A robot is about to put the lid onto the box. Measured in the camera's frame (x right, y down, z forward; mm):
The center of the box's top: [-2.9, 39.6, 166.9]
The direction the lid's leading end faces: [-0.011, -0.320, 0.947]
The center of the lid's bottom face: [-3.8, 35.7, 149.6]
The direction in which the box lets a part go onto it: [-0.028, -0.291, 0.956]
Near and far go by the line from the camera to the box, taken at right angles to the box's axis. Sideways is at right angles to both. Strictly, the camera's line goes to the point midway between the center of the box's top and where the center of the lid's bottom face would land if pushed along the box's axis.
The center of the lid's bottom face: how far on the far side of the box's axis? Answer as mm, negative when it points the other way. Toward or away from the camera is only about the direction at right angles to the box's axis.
-8.8

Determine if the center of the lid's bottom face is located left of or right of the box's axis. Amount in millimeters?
Left, 1.3 mm

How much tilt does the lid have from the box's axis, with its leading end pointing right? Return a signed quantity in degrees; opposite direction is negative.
1.0
